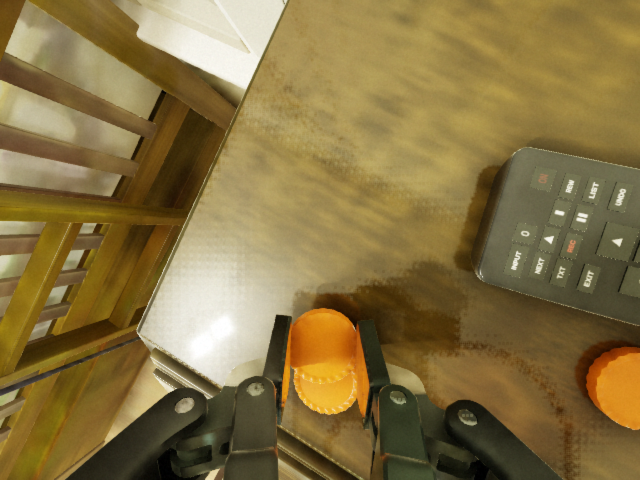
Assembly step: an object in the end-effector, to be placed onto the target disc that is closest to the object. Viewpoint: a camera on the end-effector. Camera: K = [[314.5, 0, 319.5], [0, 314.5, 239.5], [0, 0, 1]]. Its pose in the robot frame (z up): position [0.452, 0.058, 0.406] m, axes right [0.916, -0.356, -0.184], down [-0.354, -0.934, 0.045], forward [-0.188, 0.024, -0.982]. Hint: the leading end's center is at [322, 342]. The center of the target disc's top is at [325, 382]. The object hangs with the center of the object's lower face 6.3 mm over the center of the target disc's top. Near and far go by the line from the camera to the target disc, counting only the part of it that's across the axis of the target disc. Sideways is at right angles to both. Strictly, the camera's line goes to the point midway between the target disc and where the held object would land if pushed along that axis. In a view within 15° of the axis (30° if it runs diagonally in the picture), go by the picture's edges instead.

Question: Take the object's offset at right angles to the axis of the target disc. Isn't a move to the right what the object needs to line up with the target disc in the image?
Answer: Yes

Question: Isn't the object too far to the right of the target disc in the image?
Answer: No

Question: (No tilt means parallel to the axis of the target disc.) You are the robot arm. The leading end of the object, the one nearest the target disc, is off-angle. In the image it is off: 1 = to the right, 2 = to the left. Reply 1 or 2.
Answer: 2

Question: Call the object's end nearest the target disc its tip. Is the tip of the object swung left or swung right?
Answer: It's swung left.

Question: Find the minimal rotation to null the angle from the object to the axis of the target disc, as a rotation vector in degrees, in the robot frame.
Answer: [-6, -9, 0]

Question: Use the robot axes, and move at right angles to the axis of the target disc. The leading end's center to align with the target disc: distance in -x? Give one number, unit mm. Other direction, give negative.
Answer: 7.4

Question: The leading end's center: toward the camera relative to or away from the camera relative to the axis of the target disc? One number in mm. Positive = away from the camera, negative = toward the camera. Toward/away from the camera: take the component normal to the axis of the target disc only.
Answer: -19.9

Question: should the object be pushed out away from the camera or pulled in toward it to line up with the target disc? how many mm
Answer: pushed out away from the camera, 19.9 mm

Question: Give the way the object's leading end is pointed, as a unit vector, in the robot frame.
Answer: [-0.16, 0.11, -0.98]

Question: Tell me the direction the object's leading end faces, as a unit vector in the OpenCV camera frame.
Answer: [0.00, -0.09, 1.00]

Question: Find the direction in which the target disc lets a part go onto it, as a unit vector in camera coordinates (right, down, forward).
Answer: [0.18, -0.05, 0.98]

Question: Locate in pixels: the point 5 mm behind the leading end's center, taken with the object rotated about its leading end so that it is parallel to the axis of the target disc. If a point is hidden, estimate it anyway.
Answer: [320, 346]
